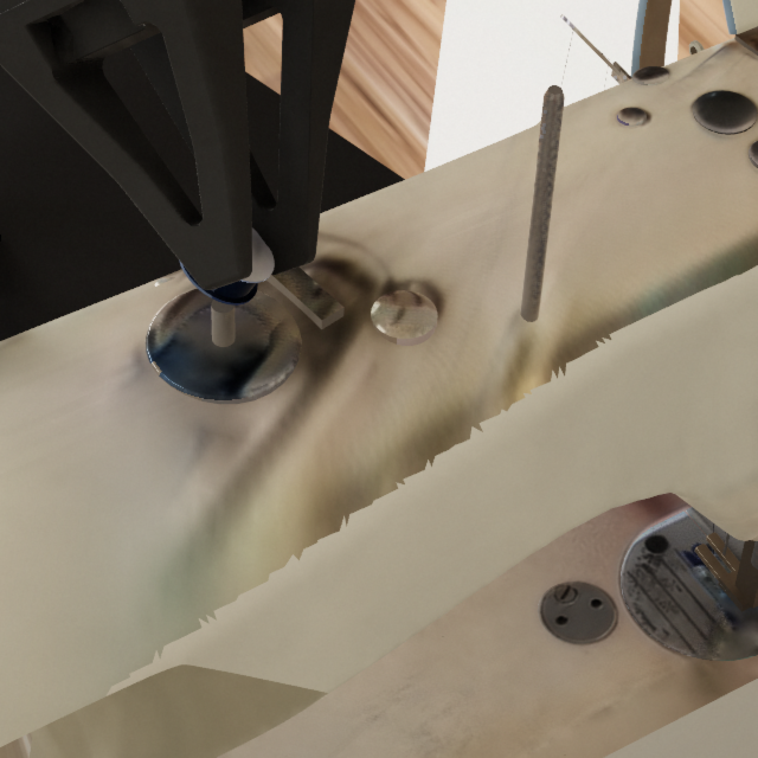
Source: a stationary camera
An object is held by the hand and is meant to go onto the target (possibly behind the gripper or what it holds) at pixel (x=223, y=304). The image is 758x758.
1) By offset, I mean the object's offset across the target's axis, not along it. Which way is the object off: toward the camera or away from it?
Away from the camera, 2.2 mm.
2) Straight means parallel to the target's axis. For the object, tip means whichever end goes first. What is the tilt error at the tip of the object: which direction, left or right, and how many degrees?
Left, 30°
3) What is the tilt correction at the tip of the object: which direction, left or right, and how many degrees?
Right, 30°
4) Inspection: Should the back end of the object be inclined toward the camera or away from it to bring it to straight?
The back end should be inclined 3° toward the camera.
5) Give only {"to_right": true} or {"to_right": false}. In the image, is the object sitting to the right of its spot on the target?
{"to_right": false}
